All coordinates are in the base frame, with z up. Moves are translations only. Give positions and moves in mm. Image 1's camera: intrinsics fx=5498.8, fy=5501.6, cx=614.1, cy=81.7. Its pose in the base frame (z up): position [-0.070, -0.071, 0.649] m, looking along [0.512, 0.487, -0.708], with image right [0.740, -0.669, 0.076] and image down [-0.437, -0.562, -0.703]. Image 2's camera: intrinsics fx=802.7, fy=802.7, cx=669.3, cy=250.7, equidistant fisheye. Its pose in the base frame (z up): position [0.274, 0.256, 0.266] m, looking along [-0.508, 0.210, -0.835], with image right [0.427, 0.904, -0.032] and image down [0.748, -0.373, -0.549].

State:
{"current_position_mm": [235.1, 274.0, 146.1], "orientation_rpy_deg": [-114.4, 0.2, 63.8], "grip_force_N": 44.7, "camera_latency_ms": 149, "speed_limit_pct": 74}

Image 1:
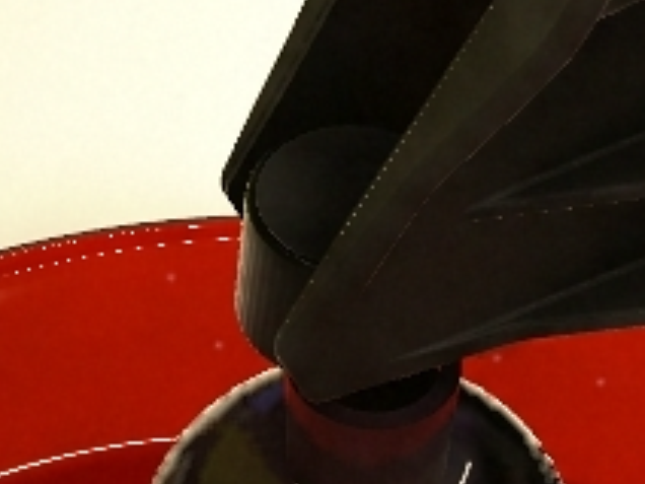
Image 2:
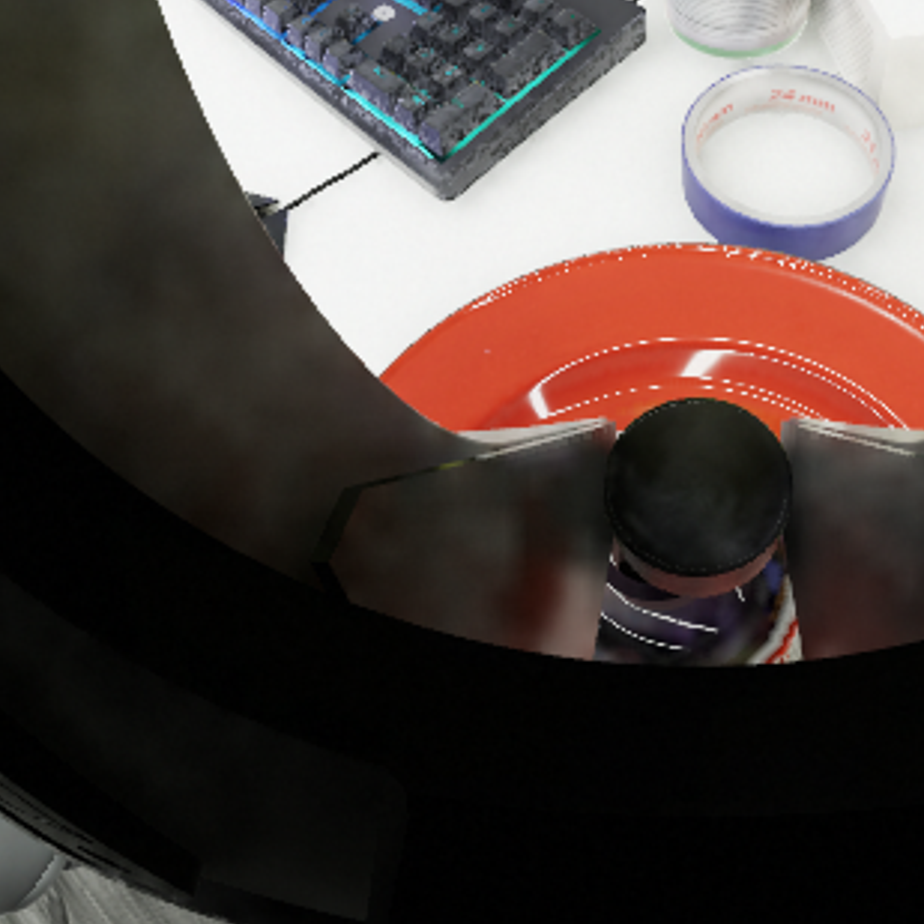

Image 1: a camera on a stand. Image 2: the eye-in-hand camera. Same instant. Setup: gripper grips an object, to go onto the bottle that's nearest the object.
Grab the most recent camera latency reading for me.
149 ms
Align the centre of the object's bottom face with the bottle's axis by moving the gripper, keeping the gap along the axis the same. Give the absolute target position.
[234.3, 266.6, 146.1]
